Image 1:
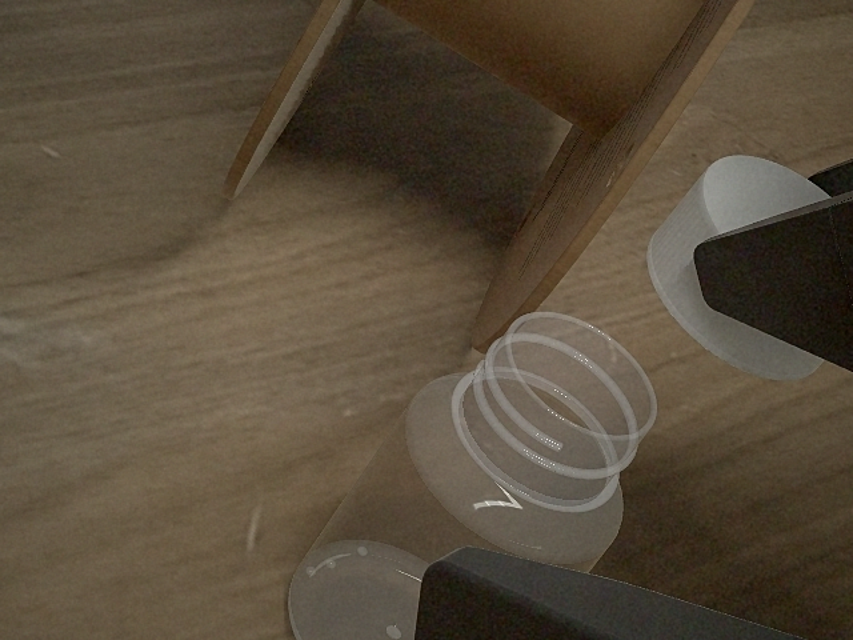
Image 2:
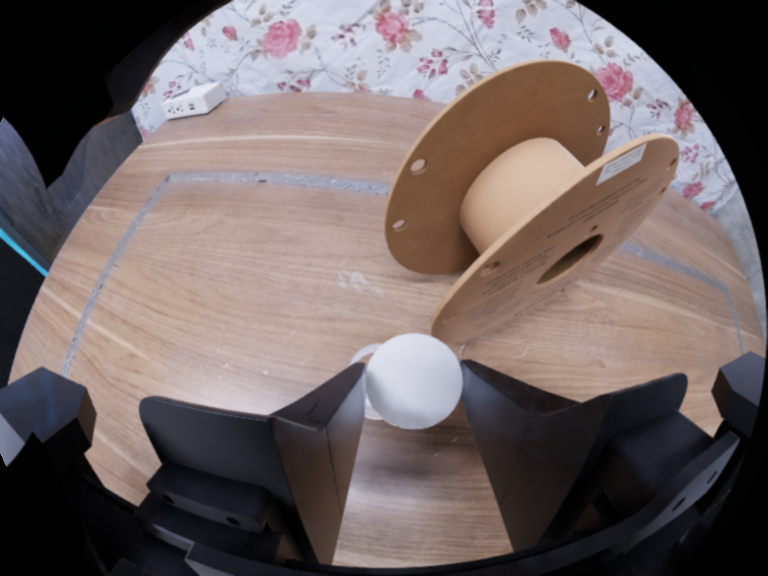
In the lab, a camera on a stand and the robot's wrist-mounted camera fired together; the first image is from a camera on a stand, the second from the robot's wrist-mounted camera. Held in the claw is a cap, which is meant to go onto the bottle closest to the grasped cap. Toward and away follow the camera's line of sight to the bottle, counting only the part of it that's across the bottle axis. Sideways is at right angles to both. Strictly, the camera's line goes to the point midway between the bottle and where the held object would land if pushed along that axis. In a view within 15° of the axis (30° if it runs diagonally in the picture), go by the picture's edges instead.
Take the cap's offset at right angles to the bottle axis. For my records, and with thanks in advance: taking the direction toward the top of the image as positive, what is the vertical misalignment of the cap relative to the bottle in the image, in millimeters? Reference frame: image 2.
-11.2 mm
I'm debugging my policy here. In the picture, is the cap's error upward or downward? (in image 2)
Downward
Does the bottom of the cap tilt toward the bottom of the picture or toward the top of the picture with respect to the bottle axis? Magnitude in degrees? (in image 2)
2 degrees up
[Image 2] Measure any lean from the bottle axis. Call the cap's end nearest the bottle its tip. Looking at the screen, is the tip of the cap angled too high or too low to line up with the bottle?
Too high
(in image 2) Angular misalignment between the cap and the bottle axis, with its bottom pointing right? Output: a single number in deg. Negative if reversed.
1
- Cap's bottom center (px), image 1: [736, 300]
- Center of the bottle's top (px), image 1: [583, 373]
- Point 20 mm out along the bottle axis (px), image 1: [639, 295]
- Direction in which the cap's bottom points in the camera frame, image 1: [-0.47, 0.65, 0.60]
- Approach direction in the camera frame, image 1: [-0.46, 0.68, 0.57]
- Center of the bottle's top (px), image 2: [378, 371]
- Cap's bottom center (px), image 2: [410, 385]
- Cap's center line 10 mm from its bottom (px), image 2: [412, 382]
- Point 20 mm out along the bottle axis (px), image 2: [379, 362]
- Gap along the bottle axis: 24.5 mm
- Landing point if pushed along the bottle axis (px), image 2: [404, 392]
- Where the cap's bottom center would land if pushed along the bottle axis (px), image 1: [664, 393]
